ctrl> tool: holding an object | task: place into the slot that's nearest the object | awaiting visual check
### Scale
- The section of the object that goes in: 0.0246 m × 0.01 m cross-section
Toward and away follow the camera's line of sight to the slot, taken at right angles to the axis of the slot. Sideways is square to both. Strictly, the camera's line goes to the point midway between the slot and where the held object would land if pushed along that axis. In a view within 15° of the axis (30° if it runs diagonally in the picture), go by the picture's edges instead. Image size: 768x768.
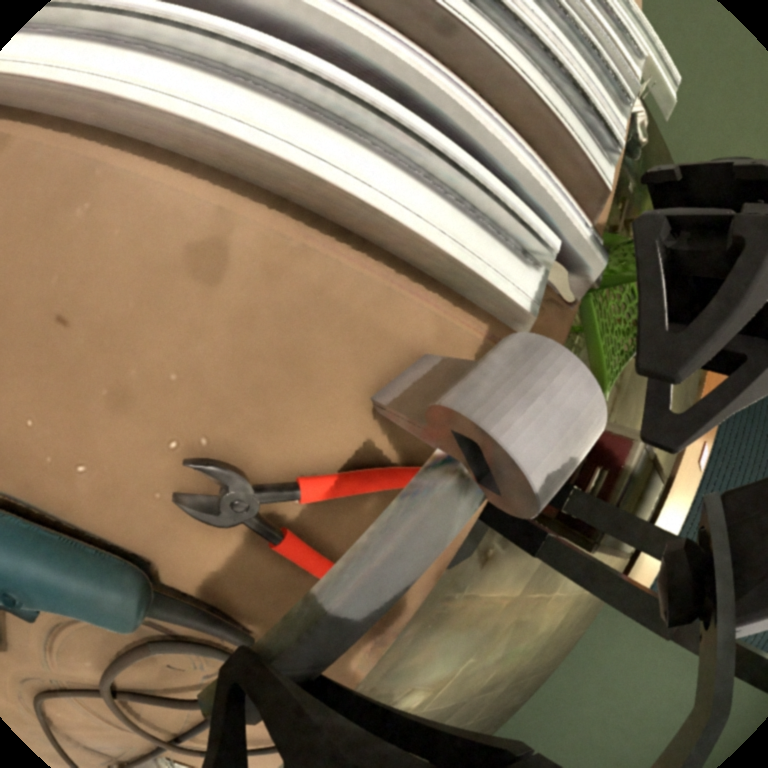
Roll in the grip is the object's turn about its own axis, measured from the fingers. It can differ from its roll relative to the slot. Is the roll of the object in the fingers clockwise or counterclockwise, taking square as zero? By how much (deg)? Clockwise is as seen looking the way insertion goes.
Clockwise, 9°

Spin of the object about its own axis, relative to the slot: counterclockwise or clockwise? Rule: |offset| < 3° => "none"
Clockwise

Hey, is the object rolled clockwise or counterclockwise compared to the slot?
Clockwise

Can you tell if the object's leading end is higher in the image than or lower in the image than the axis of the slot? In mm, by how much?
Higher, 1 mm

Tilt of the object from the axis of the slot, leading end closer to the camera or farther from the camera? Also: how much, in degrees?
Closer, 5°

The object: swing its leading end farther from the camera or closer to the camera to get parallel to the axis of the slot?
Farther

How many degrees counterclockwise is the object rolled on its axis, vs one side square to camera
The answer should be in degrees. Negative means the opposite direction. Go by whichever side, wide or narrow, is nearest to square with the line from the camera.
36

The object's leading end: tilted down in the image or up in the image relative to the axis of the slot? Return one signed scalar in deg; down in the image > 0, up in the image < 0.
-8

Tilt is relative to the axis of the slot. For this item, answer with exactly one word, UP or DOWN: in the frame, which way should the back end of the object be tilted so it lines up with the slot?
UP
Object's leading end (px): (465, 475)
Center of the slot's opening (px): (477, 465)
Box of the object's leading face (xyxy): [438, 449, 487, 497]
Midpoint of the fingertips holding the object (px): (267, 670)
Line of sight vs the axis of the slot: 72°
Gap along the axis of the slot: 6 mm
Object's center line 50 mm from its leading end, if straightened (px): (338, 584)
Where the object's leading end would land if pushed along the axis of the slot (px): (477, 462)
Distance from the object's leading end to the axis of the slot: 2 mm
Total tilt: 9°
